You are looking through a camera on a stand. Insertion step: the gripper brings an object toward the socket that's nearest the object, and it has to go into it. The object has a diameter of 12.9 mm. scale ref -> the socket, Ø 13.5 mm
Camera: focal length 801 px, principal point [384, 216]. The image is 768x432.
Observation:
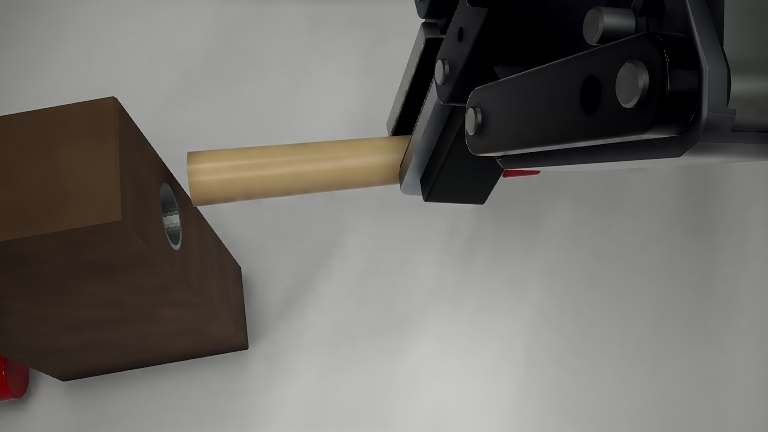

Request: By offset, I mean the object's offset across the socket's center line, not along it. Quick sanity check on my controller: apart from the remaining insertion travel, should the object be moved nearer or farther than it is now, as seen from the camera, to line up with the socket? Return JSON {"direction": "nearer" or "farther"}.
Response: {"direction": "nearer"}

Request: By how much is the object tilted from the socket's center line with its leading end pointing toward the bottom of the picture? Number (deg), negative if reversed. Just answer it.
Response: -5

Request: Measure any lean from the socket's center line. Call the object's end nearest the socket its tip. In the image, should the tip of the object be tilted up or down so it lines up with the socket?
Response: down

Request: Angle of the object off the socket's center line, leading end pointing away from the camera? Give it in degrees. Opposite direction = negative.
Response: -7

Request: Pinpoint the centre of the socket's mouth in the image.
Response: [171, 216]

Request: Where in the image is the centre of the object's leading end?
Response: [191, 179]

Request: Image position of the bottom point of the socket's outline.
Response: [176, 245]

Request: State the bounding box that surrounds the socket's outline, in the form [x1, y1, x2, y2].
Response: [161, 187, 180, 245]

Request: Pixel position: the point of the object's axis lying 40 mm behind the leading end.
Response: [360, 163]

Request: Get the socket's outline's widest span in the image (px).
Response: 59 px

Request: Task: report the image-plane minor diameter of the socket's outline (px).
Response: 16 px

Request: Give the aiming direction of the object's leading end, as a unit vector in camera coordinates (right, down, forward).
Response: [-0.99, 0.10, -0.12]

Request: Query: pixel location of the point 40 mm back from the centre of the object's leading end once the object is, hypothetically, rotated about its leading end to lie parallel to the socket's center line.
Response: [359, 149]

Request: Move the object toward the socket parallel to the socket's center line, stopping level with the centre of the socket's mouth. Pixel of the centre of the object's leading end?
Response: [170, 182]

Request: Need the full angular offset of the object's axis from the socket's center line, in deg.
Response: 8°
